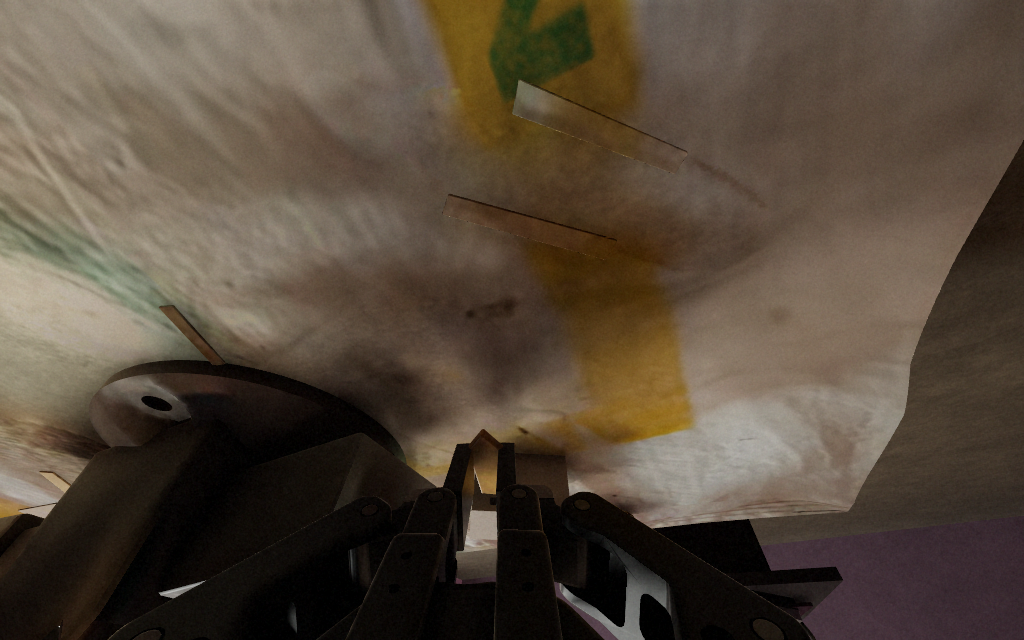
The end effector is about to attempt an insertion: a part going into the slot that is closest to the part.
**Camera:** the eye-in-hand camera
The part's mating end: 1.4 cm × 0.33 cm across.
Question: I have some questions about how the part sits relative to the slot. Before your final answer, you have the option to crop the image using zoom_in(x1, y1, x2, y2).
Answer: zoom_in(450, 420, 550, 520)
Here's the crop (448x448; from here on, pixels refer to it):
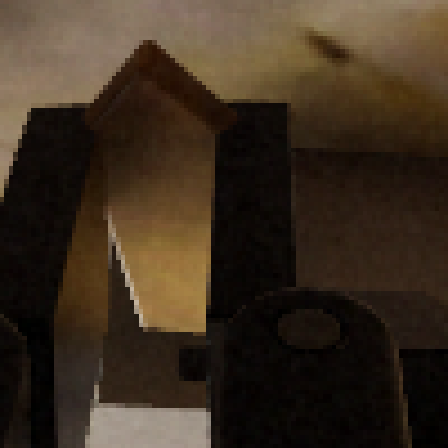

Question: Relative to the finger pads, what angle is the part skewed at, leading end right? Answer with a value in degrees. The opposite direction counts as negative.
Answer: 2

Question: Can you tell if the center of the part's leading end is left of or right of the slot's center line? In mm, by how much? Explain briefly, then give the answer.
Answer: Leading end at x=197, y=320, slot at x=236, y=366
Gap along the axis ≈ 13.4 mm
Pushed straight in, it lands at x=190, y=366
Its miss has a component of 46.1 px left
Scale that way ≈ 8.01 px/mm
Offset = 46.1 / 8.01 = 5.8 mm
So: 5.8 mm left

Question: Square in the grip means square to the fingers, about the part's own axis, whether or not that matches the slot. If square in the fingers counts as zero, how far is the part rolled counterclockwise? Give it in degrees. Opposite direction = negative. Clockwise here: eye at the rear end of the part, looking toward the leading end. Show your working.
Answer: Across its leading end, its midline runs from x=141, y=315 to x=253, y=325
Square in the fingers, that would run from x=141, y=321 to x=253, y=319
So it's rolled about 6° clockwise
So: -6

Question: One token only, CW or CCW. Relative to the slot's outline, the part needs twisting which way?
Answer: CCW

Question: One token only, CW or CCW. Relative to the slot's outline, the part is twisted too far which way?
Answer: CW

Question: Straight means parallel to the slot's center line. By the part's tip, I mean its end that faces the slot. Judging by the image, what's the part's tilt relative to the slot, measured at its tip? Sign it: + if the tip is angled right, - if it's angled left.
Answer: 6°

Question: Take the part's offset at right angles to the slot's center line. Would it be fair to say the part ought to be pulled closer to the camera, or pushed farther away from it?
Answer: pushed

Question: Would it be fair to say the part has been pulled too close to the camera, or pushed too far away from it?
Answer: pulled

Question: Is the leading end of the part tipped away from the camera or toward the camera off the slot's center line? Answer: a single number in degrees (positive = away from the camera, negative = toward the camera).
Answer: 8

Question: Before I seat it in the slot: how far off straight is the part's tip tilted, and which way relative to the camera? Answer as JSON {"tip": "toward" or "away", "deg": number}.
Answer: {"tip": "away", "deg": 8}

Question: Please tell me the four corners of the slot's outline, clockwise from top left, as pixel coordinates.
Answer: x=178, y=346, x=295, y=351, x=295, y=385, x=176, y=380

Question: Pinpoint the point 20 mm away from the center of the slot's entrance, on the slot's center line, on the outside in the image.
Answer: x=251, y=296

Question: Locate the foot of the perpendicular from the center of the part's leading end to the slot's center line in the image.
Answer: x=246, y=320
